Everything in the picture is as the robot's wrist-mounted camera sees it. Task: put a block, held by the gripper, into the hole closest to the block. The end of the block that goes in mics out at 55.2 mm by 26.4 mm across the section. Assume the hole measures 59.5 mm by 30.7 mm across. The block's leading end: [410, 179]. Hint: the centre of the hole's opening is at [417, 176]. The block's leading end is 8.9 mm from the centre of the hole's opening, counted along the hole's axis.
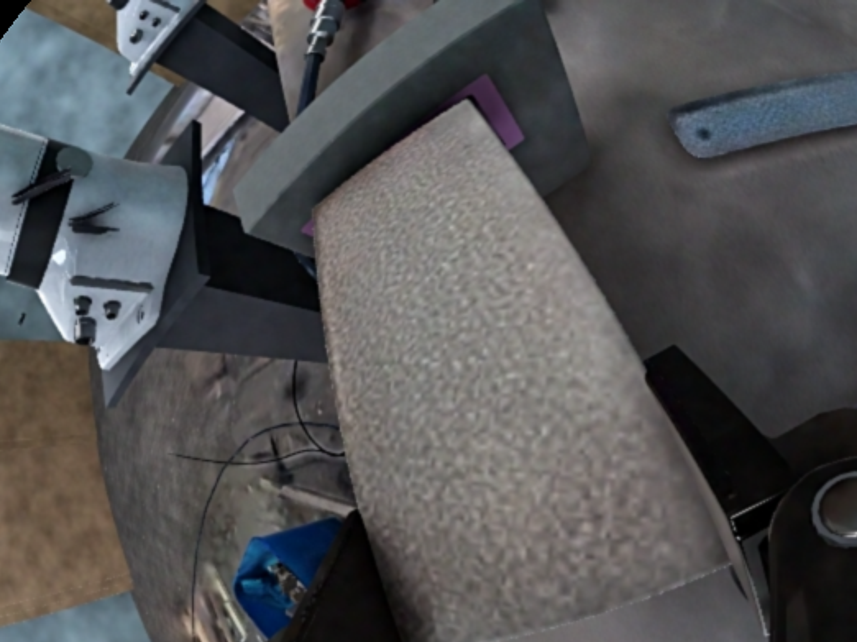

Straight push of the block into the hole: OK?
No. Tilt the block's tail end 9° right and 14° to the far side, pivoting on its leading end. Shift the block 0.0024 m right and 0.0106 m to the far side. Then slide it straight in.
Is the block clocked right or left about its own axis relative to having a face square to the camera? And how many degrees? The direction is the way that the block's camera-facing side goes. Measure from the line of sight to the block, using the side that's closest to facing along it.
21° left
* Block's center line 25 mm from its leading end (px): [426, 233]
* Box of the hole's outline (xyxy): [321, 92, 506, 247]
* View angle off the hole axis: 49°
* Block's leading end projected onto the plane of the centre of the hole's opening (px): [398, 162]
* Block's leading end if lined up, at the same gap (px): [429, 193]
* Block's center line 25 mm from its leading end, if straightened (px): [449, 238]
